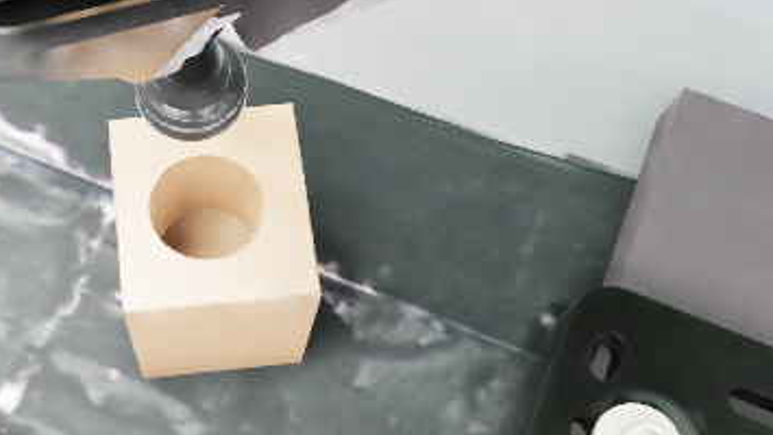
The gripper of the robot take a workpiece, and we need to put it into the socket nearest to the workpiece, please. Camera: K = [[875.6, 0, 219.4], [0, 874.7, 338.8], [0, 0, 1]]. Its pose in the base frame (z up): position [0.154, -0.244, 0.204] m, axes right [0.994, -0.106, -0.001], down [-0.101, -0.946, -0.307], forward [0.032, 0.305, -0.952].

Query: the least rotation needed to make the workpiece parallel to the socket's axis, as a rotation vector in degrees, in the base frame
[-3, 0, 0]

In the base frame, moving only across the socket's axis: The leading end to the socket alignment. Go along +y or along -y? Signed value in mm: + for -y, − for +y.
7.8

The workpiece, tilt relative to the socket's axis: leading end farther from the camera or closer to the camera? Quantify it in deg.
3° farther

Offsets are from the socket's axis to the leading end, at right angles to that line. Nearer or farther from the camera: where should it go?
nearer

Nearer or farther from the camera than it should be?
farther

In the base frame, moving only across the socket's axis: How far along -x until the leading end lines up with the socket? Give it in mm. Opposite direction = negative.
-1.4

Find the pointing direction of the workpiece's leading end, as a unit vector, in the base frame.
[-0.01, 0.06, -1.00]
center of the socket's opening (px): (206, 206)
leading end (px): (191, 93)
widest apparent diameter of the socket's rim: 116 px
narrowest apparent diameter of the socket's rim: 104 px
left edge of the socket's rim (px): (148, 208)
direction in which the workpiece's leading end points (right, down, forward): [-0.01, 0.25, 0.97]
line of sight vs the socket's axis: 27°
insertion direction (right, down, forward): [0.00, 0.31, 0.95]
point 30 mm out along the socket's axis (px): (203, 126)
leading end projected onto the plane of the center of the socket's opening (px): (195, 173)
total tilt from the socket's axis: 3°
